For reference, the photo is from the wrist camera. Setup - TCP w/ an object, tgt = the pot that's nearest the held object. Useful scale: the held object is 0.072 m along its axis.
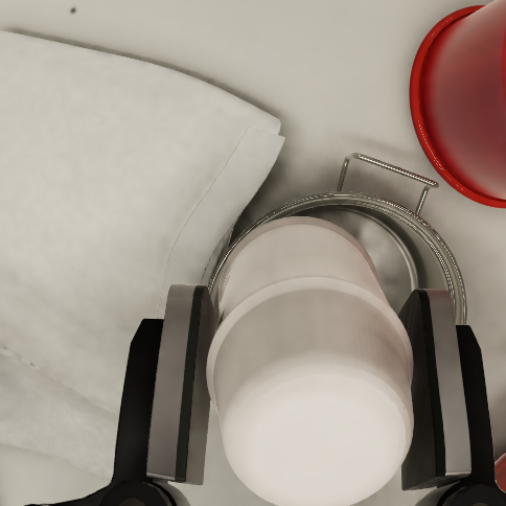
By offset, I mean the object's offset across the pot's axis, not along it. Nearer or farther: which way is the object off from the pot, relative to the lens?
Nearer
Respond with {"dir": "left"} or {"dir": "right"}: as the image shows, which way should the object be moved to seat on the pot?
{"dir": "right"}
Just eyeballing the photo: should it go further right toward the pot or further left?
It should go further right.
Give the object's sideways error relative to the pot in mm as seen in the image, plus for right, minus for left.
-9.8 mm
